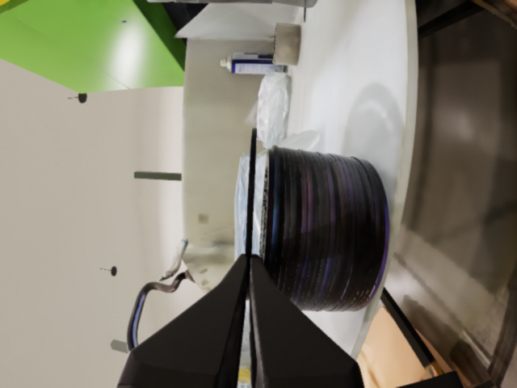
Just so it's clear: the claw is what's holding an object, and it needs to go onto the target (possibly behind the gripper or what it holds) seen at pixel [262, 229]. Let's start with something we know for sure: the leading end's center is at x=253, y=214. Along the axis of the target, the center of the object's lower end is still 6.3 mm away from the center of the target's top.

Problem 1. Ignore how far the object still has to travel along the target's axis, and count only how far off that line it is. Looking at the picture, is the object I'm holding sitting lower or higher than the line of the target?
higher
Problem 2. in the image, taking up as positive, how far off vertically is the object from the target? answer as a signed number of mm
+9 mm
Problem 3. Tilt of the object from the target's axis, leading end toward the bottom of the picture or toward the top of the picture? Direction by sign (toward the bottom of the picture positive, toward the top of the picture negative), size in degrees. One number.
-1.1
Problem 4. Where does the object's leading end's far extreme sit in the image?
x=253, y=216
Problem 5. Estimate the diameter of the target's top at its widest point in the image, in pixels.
162
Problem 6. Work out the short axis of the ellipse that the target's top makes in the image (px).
6
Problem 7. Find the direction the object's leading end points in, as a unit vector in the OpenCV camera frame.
[1.00, 0.04, 0.01]
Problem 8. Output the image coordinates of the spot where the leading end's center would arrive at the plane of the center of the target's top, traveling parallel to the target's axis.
x=263, y=214
